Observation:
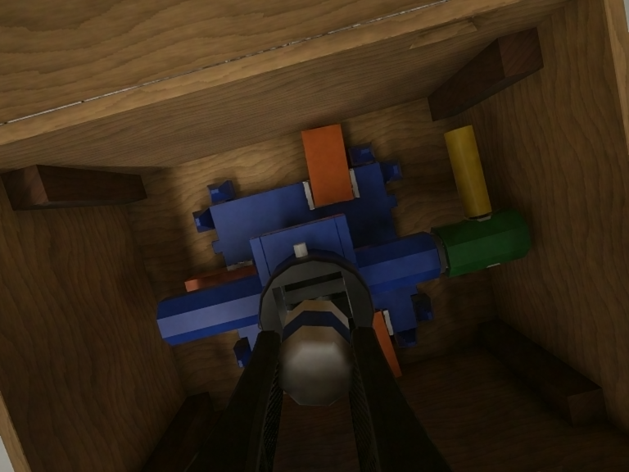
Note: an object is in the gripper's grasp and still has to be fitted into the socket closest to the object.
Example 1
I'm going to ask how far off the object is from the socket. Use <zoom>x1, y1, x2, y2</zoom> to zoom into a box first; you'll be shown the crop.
<zoom>220, 220, 430, 430</zoom>
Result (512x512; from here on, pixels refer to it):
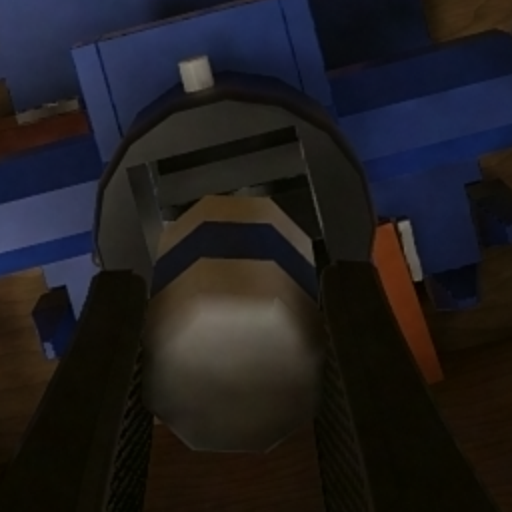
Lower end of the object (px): (234, 257)
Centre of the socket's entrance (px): (234, 234)
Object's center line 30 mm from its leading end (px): (233, 385)
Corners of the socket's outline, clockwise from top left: (124, 167), (297, 123), (342, 300), (174, 342)
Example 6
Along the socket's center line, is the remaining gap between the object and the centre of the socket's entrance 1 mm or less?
No
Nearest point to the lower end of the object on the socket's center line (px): (235, 254)
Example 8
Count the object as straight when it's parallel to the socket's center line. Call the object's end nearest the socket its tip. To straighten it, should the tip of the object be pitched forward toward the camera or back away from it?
The tip should be pitched back away from the camera.
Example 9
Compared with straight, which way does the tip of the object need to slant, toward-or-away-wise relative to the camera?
Away from the camera
